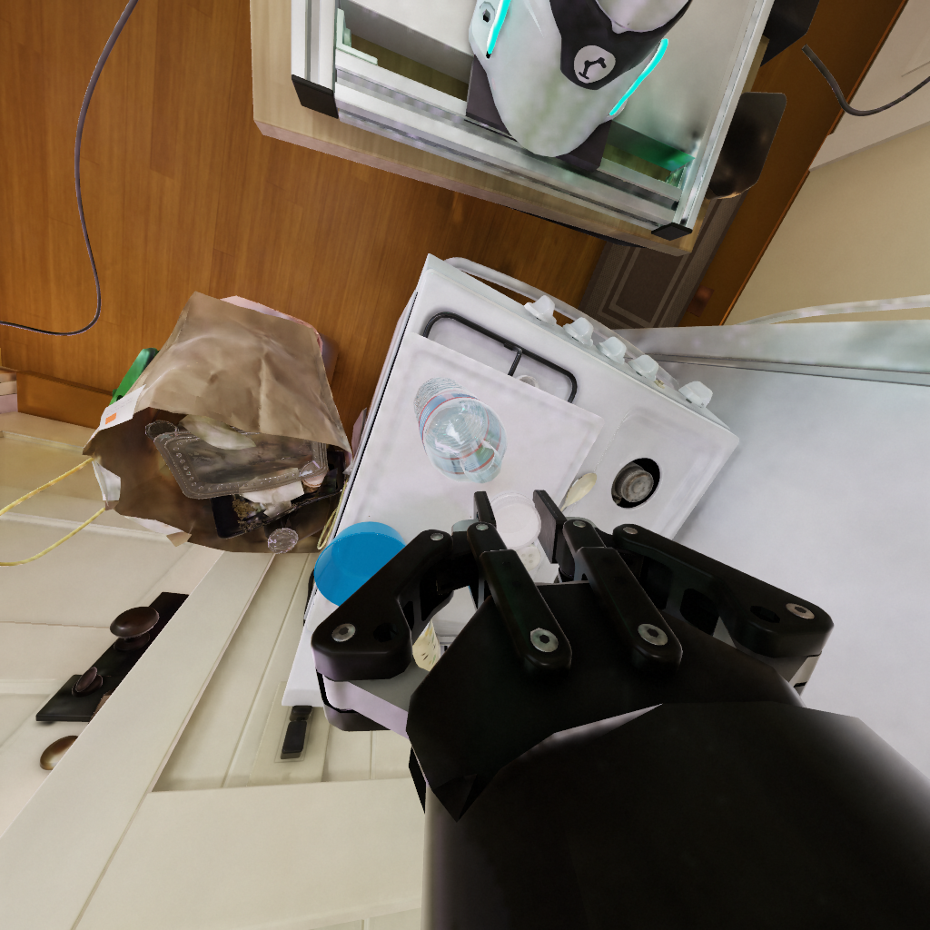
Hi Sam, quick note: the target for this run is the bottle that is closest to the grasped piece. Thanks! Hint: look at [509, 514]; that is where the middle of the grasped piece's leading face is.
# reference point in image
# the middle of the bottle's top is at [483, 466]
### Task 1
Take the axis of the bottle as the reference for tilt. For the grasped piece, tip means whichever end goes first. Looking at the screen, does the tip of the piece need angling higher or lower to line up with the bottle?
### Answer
Higher
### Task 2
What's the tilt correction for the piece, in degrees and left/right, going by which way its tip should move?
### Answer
10° left
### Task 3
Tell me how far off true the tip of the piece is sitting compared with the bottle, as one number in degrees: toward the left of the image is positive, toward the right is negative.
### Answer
-10°
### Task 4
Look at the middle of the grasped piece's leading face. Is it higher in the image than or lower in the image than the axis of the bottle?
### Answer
Lower
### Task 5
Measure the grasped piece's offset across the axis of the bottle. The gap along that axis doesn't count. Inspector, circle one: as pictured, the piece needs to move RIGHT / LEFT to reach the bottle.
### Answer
Left
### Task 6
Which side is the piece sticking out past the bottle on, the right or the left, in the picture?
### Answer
right
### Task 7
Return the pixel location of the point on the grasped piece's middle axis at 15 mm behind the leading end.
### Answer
[515, 528]
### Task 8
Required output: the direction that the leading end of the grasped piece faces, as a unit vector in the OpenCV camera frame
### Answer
[-0.05, -0.32, 0.95]
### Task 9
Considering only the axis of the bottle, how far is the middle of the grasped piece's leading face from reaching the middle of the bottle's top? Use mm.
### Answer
35.5 mm
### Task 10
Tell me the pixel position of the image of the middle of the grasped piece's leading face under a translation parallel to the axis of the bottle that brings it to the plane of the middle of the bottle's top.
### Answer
[490, 485]
